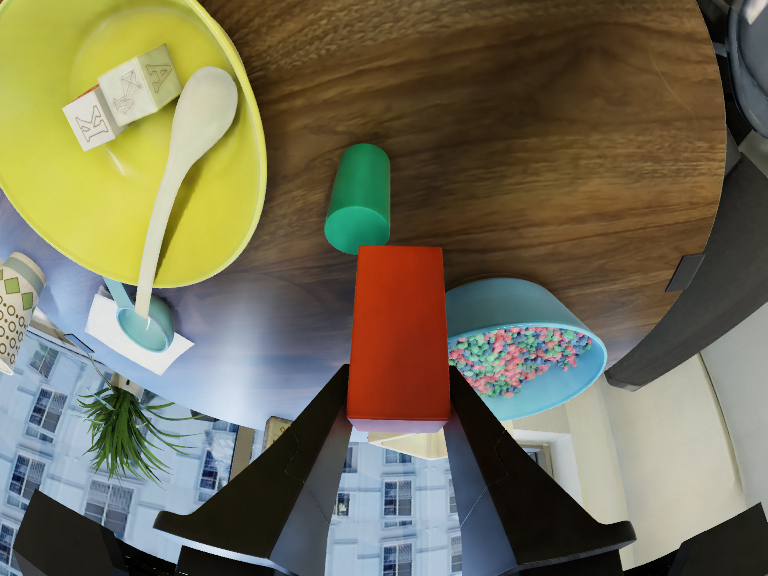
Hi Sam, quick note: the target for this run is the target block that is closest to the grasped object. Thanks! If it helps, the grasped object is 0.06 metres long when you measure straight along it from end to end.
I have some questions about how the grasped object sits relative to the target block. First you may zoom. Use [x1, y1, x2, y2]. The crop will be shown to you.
[250, 160, 590, 500]
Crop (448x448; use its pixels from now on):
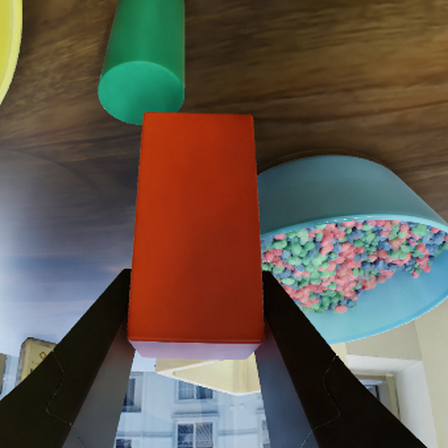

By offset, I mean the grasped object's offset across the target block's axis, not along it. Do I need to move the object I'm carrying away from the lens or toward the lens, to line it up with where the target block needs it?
I need to move it away from the lens.

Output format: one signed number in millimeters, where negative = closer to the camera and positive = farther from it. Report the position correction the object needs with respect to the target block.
3.5

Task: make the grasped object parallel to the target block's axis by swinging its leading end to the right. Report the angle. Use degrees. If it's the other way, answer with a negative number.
0.4

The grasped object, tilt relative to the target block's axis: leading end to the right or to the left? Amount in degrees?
0.4 deg left

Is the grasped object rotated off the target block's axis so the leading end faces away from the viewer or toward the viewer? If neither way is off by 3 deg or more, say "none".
toward

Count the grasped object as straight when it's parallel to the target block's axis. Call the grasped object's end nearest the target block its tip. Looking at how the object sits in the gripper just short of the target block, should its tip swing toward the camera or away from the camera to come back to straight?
Its tip should swing 10.5° away from the camera.

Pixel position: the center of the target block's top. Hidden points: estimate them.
[140, 95]

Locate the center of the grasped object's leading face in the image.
[197, 141]

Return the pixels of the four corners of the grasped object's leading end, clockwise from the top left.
[143, 110], [253, 111], [243, 167], [151, 166]

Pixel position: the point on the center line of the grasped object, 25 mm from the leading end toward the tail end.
[196, 221]

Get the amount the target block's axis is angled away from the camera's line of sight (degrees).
41.5

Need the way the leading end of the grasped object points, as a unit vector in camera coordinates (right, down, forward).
[0.03, -0.87, 0.49]

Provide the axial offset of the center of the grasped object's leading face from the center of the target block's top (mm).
22.4

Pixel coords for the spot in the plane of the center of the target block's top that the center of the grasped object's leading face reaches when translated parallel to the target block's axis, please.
[197, 90]

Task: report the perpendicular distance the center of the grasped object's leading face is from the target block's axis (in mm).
18.7
